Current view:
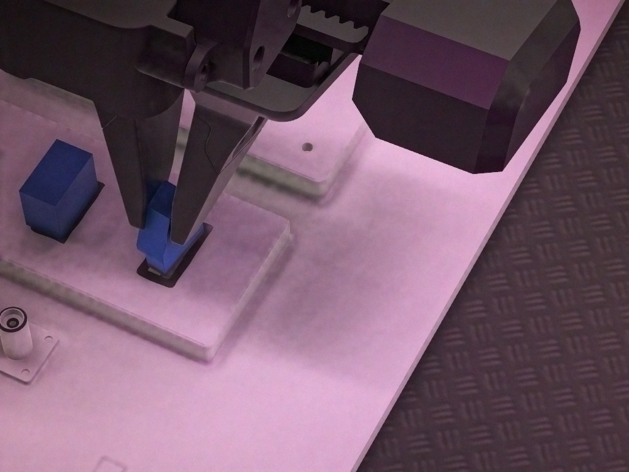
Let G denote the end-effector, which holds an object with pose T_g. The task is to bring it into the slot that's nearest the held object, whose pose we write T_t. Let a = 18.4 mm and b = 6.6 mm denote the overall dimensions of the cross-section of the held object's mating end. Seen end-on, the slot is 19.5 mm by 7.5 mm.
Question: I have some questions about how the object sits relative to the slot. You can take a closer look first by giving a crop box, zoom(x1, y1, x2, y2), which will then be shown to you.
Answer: zoom(90, 160, 250, 320)
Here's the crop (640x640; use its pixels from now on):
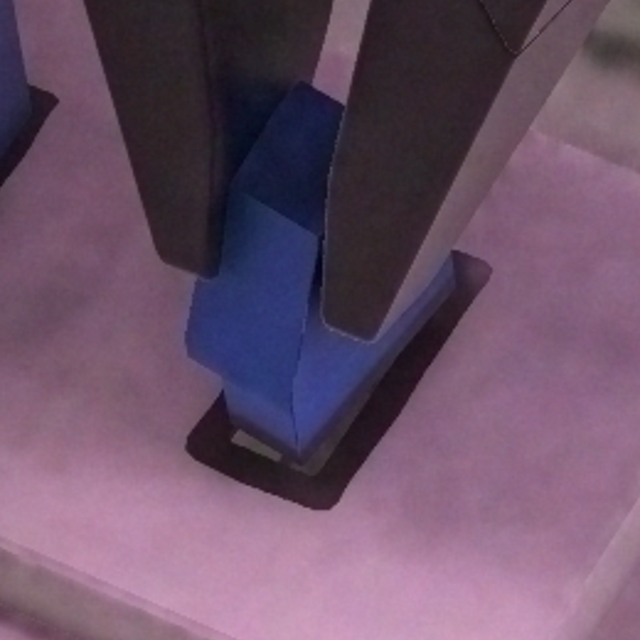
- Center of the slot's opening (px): (337, 359)
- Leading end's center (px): (343, 354)
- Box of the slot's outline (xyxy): [224, 243, 448, 479]
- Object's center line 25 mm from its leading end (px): (311, 165)
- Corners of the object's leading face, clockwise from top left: (384, 243), (457, 286), (302, 467), (229, 423)
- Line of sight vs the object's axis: 32°
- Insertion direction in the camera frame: [0.01, 0.58, 0.82]
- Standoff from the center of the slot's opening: 0.17 cm
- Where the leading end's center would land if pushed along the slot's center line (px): (344, 367)
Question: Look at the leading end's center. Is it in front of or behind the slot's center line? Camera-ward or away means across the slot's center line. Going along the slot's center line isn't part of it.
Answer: In front
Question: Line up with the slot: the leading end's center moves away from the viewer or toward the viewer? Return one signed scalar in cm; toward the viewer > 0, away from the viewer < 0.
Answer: -0.08
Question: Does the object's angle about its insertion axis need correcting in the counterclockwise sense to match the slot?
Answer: Yes.
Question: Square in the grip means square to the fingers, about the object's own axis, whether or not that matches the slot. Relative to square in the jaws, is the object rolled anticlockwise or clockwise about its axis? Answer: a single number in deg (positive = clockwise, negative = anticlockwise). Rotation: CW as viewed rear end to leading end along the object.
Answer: 10
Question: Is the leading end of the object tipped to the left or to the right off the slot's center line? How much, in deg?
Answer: Right, 2°
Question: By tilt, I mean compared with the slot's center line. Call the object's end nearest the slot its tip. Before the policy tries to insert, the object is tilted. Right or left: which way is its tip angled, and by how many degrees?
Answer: Right, 2 degrees
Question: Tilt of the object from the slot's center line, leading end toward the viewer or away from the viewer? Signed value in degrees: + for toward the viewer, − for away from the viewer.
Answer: -3
